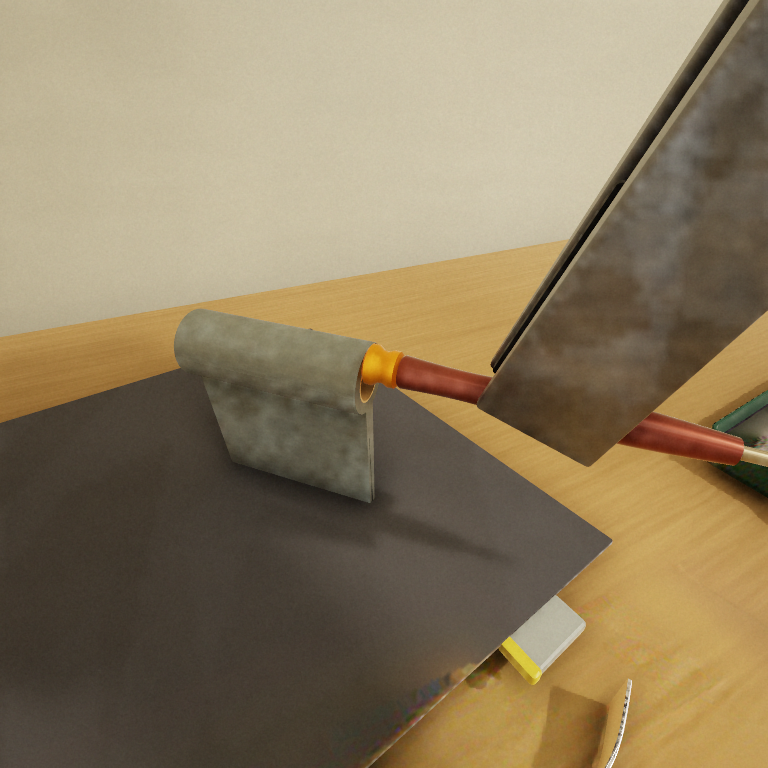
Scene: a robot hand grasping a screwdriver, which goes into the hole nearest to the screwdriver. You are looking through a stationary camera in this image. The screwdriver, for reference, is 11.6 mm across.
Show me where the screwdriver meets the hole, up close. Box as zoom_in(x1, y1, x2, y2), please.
zoom_in(290, 230, 530, 470)
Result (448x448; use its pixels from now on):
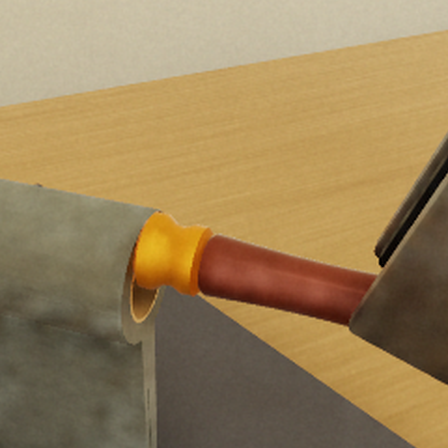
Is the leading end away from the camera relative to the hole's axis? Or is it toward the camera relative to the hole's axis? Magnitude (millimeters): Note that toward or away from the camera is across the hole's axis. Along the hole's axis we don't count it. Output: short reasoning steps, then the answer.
Leading end at [146, 248], hole at [147, 278]
Gap along the axis ≈ 1.4 mm
Pushed straight in, it lands at [137, 247]
Its miss has a component of 16.5 px toward the camera
Scale that way ≈ 2.04 px/mm
Offset = 16.5 / 2.04 = 8.1 mm
=> Toward, 8.1 mm
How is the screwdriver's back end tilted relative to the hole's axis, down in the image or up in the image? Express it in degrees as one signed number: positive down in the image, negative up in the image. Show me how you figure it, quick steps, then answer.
Leading end at [146, 248]
30 mm back along its center line: [343, 296]
If it were straight, that would be at [344, 290]
The difference has a component of 5.7 px down in the image
At about 7.11 px/mm, that's 5.7 / 7.11 = 0.8 mm
Its back end leans asin(0.8 / 30) = 2° that way, so its leading end points up in the image
=> 2
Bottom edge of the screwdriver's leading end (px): [137, 286]
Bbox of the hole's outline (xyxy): [131, 237, 162, 319]
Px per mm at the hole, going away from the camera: 1.9
